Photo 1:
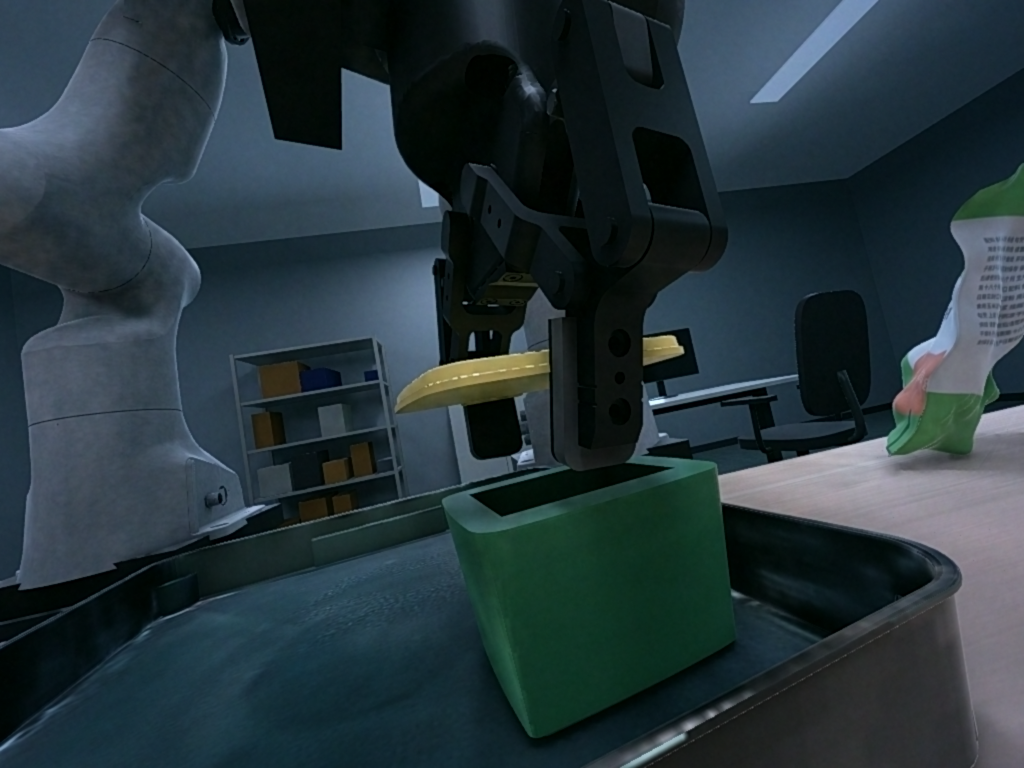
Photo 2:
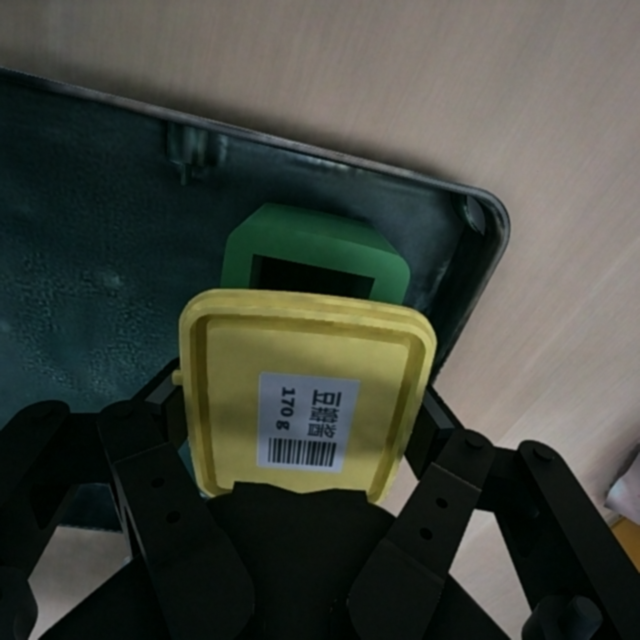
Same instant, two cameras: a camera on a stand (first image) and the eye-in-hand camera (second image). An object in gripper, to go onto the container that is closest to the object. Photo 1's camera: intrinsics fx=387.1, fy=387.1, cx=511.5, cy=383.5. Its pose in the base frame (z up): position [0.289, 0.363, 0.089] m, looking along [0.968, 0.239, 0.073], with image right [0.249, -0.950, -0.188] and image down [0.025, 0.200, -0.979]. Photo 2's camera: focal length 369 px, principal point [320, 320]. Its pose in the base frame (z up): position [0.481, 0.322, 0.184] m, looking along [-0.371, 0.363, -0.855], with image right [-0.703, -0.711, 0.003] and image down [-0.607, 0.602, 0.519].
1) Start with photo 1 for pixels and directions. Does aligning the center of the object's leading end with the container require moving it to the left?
No
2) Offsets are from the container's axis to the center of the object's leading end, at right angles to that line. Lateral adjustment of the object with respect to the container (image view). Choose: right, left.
Right
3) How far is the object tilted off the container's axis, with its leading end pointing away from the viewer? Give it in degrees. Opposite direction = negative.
-0.3
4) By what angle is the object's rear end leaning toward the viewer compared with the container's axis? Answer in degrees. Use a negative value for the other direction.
-0.3
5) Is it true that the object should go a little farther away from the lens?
Yes
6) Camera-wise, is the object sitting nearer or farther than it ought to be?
nearer
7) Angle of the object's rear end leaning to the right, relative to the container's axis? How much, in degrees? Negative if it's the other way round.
-0.4
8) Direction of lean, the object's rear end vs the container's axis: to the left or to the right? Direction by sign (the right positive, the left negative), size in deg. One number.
-0.4
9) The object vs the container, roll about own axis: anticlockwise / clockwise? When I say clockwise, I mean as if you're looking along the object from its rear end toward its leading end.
Anticlockwise
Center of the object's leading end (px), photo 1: [529, 389]
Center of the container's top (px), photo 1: [565, 482]
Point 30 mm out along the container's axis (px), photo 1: [548, 399]
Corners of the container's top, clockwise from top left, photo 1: [436, 497], [615, 453], [739, 463], [465, 541]
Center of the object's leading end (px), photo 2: [296, 411]
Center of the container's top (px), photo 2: [303, 335]
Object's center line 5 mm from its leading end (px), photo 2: [295, 423]
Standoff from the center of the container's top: 34.7 mm
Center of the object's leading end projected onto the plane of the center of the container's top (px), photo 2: [300, 349]
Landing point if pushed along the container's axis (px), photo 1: [548, 487]
